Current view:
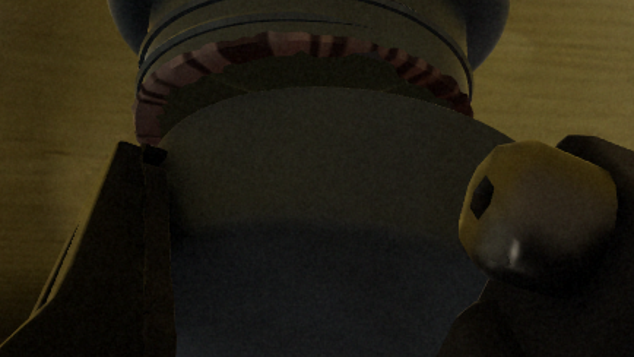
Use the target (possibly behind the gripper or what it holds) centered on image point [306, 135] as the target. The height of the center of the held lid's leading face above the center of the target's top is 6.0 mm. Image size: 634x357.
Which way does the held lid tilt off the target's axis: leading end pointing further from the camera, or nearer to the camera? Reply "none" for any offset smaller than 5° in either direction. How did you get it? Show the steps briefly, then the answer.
Leading end at (359, 208)
10 mm back along its center line: (348, 283)
If it were straight, that would be at (358, 286)
The difference has a component of 1.8 px nearer to the camera
At about 3.51 px/mm, that's 1.8 / 3.51 = 0.5 mm
Its back end leans asin(0.5 / 10) = 3° that way, so its leading end points further from the camera
So: none
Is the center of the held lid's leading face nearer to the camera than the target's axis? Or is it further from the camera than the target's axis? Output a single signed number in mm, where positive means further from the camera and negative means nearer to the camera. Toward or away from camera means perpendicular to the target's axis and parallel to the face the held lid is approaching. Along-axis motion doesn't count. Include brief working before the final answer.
Leading end at (359, 208), target at (306, 135)
Gap along the axis ≈ 6.0 mm
Pushed straight on, it lands at (360, 164)
Its miss has a component of 28.0 px further from the camera
Scale that way ≈ 4.09 px/mm
Offset = 28.0 / 4.09 = 6.8 mm
So: 6.8
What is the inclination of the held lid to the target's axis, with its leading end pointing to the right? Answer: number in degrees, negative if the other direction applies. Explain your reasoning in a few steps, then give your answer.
Leading end at (359, 208)
10 mm back along its center line: (348, 283)
If it were straight, that would be at (358, 286)
The difference has a component of 10.3 px to the left
At about 8.64 px/mm, that's 10.3 / 8.64 = 1.2 mm
Its back end leans asin(1.2 / 10) = 7° that way, so its leading end points to the right
So: 7
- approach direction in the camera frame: [-0.02, -0.83, 0.55]
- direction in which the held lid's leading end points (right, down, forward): [0.09, -0.79, 0.60]
